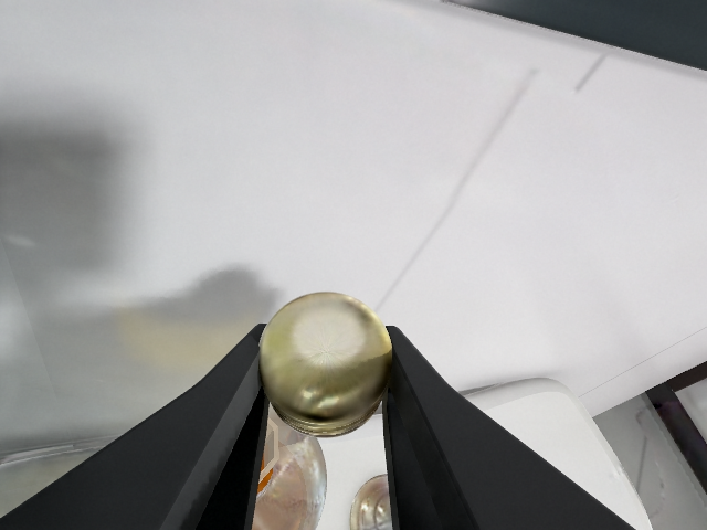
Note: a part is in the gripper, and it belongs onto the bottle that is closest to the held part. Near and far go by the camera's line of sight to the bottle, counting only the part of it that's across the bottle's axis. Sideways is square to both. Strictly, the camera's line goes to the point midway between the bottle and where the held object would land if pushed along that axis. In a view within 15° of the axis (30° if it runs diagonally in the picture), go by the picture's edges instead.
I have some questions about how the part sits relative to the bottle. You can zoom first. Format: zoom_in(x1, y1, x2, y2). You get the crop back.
zoom_in(150, 250, 430, 530)
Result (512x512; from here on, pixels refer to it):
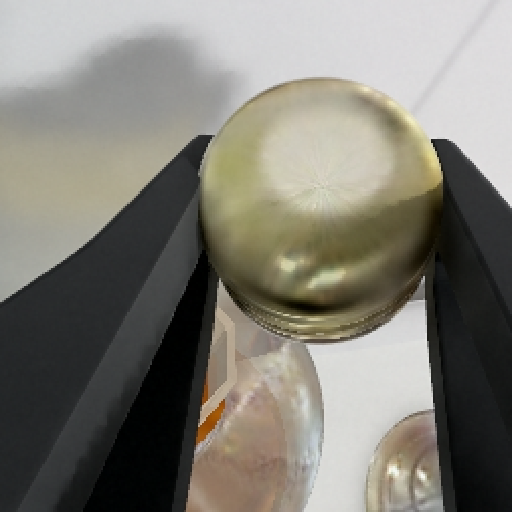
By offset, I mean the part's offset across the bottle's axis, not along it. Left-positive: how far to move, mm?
9.6 mm
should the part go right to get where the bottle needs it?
no
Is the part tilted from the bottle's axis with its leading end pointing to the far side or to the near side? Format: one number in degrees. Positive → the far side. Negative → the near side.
17
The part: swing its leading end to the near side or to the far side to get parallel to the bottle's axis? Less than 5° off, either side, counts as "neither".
Near side
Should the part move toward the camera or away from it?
toward
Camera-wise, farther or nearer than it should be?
Farther
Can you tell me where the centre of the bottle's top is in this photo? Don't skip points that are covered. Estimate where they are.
[163, 355]
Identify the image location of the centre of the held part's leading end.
[322, 229]
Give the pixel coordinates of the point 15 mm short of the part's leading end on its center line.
[325, 198]
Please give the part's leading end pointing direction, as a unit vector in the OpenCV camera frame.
[-0.07, 0.44, 0.89]
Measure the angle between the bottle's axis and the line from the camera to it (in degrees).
18°
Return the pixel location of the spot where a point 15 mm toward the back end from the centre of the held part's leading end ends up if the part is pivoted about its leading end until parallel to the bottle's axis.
[359, 176]
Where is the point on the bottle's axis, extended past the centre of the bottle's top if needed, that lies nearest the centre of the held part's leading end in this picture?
[208, 267]
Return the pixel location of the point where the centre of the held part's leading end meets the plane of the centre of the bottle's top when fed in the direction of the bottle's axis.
[259, 318]
